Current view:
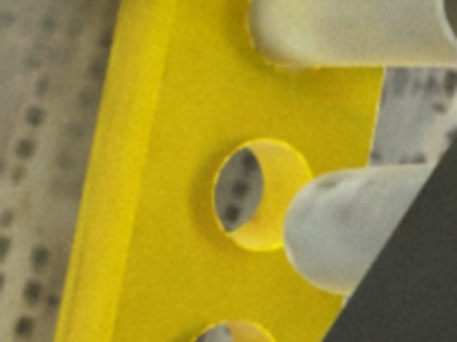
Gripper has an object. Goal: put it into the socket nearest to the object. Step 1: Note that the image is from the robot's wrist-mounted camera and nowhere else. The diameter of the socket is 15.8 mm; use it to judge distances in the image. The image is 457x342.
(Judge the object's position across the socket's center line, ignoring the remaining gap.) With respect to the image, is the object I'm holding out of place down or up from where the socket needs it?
down
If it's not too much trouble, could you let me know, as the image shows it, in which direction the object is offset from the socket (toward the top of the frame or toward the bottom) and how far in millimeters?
Toward the bottom of the frame, 3.3 mm
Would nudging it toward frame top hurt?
No
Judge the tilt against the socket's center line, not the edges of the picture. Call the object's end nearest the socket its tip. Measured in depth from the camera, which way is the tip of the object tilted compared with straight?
Toward the camera
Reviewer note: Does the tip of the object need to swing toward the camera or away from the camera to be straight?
The tip needs to swing 3° away from the camera.
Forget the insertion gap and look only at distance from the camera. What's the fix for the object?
Move it away from the camera.
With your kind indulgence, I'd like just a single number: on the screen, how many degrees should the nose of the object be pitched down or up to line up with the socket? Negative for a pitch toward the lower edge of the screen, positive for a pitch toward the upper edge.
+6°
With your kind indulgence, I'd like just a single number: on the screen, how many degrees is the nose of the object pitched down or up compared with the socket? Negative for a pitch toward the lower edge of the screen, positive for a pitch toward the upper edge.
-6°
